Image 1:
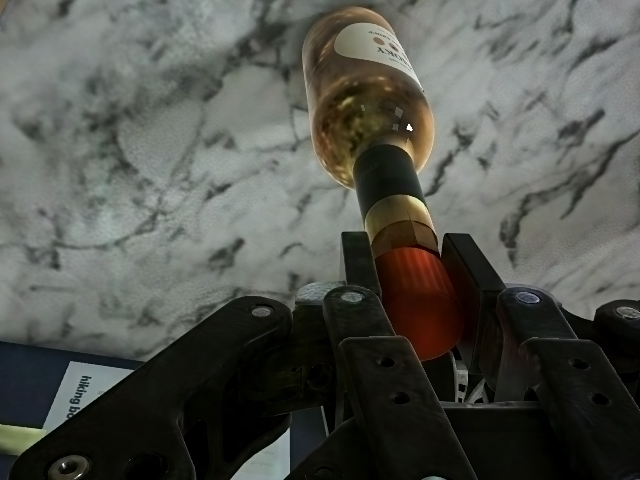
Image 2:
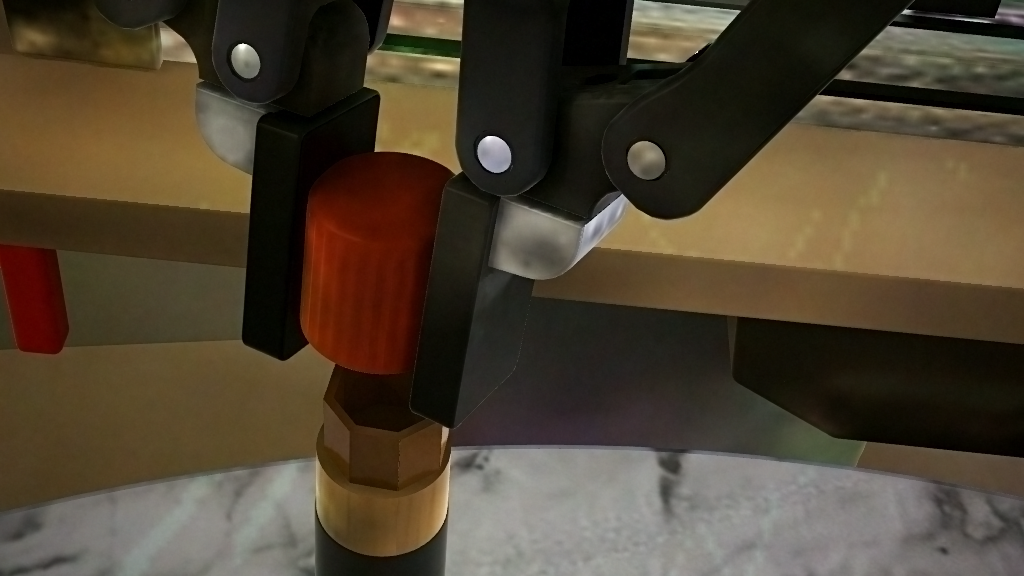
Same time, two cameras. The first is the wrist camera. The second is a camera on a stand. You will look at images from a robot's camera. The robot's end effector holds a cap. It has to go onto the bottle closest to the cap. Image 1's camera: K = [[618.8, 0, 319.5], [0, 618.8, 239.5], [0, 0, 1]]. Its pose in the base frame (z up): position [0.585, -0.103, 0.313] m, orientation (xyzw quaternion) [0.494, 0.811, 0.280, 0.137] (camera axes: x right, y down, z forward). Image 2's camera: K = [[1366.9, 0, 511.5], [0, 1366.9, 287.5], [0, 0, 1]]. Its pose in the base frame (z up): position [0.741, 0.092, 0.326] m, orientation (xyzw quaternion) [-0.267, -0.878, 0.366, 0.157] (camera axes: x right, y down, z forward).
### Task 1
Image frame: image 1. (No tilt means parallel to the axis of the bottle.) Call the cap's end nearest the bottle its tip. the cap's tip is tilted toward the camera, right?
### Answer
no
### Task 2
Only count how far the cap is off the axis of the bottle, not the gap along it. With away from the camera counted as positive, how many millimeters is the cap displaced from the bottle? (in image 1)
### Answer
-4.6 mm
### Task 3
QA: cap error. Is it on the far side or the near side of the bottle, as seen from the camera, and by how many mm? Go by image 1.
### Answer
Near side, 4.6 mm
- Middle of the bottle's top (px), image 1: (411, 270)
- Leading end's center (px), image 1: (404, 282)
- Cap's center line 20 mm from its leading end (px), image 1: (418, 330)
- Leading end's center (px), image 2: (379, 319)
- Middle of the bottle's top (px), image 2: (387, 390)
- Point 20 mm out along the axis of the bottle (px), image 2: (390, 291)
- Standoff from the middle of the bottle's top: 9.5 mm
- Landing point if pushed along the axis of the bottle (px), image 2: (378, 365)
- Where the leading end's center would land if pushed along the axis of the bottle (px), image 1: (399, 260)
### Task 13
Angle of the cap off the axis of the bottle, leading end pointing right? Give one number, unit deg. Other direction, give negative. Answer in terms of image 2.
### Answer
-2
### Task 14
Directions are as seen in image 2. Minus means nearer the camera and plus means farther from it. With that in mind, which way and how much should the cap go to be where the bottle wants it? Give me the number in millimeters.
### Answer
-5.0 mm
